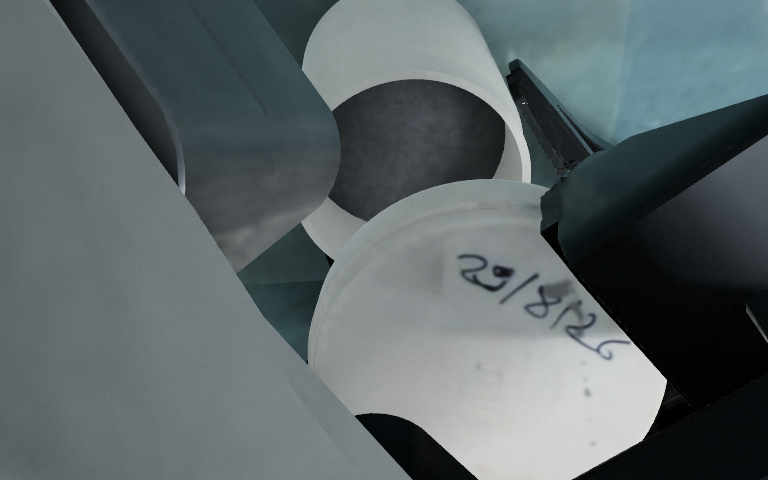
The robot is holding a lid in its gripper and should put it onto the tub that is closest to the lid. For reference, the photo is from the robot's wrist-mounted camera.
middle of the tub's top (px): (411, 184)
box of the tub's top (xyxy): [292, 69, 531, 281]
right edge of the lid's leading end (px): (654, 309)
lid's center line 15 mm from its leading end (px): (488, 380)
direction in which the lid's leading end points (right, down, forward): [0.06, -0.43, 0.90]
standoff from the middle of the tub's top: 40 mm
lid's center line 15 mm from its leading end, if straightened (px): (495, 388)
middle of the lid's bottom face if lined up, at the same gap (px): (427, 290)
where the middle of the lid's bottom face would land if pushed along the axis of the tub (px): (457, 222)
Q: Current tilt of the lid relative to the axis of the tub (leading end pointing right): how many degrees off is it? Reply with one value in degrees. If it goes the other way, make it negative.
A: 4
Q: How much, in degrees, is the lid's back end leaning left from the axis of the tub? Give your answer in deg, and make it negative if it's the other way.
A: 4
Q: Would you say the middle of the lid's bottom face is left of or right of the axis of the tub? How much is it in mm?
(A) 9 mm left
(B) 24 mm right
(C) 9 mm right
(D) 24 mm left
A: C
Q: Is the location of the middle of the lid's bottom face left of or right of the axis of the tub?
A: right
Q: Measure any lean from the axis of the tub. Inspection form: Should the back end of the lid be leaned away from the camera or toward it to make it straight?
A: The back end should be leaned 8° away from the camera.
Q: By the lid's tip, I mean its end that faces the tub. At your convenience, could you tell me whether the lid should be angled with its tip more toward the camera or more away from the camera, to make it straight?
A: Toward
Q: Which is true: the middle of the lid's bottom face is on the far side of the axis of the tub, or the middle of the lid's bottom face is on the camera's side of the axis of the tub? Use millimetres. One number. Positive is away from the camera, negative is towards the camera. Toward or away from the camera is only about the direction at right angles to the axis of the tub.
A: 12
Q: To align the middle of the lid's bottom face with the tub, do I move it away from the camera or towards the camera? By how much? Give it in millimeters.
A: towards, 12 mm
